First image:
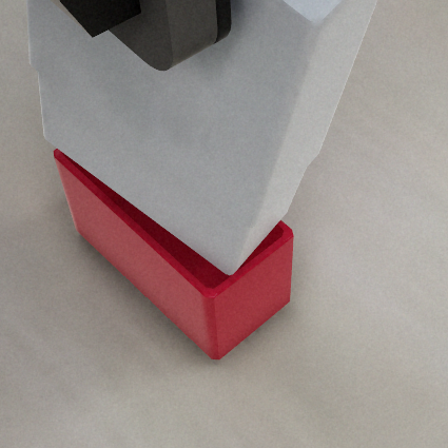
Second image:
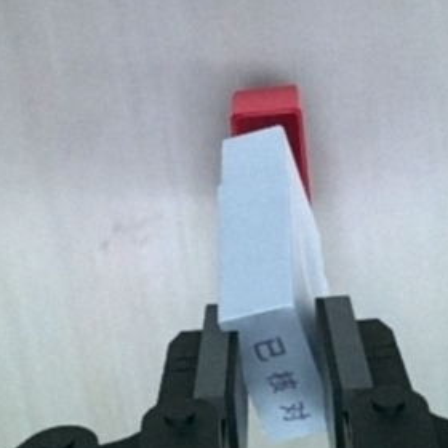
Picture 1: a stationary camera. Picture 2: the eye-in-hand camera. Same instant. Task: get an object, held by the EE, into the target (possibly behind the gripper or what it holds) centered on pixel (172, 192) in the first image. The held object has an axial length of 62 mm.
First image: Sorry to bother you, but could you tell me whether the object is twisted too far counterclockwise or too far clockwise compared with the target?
Counterclockwise

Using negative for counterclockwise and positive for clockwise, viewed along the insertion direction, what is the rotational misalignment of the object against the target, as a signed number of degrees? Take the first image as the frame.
-11°

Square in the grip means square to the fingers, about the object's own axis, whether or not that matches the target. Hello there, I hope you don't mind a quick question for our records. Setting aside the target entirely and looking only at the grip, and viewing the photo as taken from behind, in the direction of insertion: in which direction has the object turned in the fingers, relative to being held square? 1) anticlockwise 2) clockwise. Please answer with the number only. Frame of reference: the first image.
1

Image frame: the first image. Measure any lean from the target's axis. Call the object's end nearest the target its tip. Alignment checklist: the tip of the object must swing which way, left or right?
right

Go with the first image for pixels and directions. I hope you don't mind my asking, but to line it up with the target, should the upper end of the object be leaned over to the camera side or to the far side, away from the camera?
Far side

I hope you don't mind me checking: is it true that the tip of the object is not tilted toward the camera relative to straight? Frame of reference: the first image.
Yes

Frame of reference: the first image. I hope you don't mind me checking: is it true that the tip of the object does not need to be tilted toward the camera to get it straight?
No
